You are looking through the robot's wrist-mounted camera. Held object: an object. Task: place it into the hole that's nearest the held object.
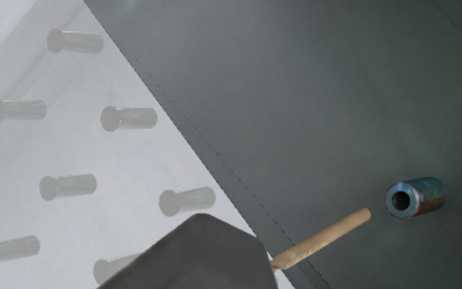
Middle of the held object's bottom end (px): (365, 213)
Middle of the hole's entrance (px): (400, 200)
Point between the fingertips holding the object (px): (214, 236)
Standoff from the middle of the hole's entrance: 4.9 mm
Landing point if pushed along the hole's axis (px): (376, 211)
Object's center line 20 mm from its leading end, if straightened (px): (312, 226)

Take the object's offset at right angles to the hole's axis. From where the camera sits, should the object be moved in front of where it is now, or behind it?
in front

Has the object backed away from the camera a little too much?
Yes

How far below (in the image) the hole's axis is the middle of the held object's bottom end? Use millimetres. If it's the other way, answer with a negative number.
0.7

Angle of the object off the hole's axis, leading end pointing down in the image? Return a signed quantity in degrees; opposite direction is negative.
-7.3

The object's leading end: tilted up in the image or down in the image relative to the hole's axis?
Up
